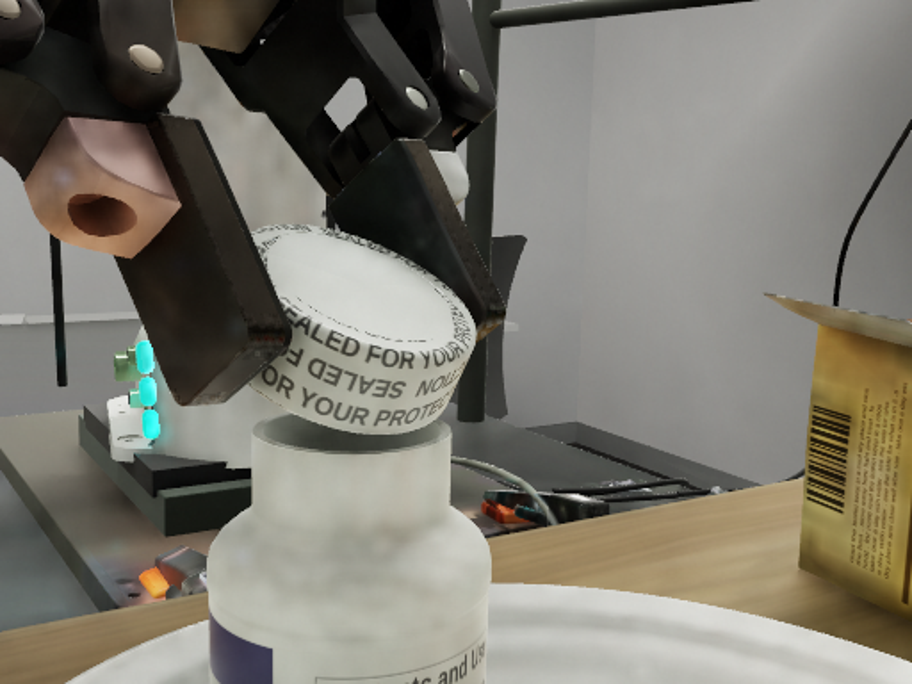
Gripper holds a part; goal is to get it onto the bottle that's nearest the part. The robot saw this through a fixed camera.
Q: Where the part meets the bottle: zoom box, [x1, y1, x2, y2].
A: [120, 60, 530, 470]
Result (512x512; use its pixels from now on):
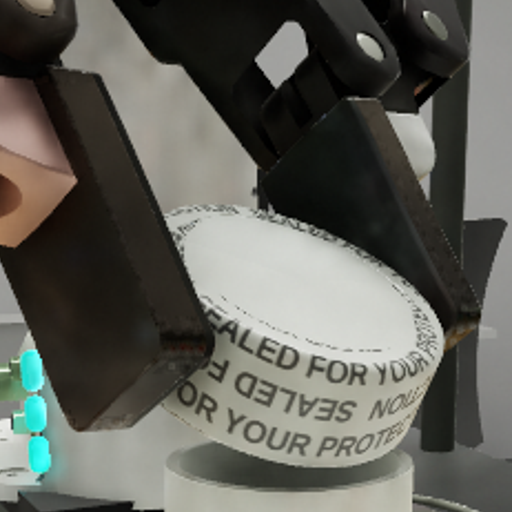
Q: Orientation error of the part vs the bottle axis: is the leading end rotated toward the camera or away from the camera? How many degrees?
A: away, 20 degrees
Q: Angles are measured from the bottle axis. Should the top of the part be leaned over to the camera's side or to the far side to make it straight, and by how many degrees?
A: To the far side, 20 degrees.
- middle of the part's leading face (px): [260, 380]
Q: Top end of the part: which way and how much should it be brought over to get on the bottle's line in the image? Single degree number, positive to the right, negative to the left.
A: -20°
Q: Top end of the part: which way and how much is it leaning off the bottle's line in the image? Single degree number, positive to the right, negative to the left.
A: 20°
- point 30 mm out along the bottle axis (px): [292, 226]
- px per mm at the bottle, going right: 7.7
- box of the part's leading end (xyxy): [112, 298, 398, 474]
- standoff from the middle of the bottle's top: 10.1 mm
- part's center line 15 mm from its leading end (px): [301, 281]
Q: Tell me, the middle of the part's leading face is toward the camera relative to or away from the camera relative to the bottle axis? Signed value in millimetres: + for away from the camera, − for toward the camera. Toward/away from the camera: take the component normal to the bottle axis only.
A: +0.9
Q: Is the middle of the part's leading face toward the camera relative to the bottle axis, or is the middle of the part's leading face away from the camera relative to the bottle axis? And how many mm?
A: away, 0.9 mm
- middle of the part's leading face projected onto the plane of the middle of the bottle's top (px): [260, 456]
